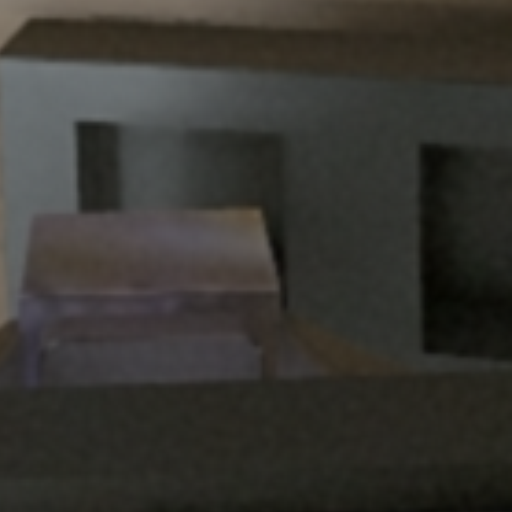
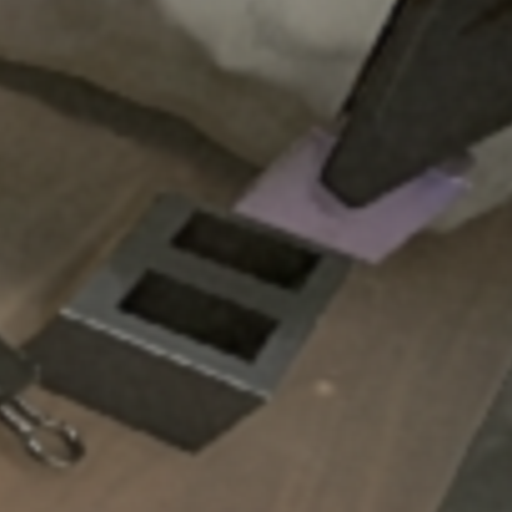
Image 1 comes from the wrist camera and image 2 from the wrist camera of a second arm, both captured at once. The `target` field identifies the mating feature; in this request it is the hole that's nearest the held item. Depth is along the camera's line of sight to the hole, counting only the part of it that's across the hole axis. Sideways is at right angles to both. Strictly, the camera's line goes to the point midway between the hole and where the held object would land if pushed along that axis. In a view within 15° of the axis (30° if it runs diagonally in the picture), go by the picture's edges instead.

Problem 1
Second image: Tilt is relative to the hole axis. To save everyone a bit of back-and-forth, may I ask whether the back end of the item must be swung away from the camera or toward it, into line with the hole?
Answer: Toward
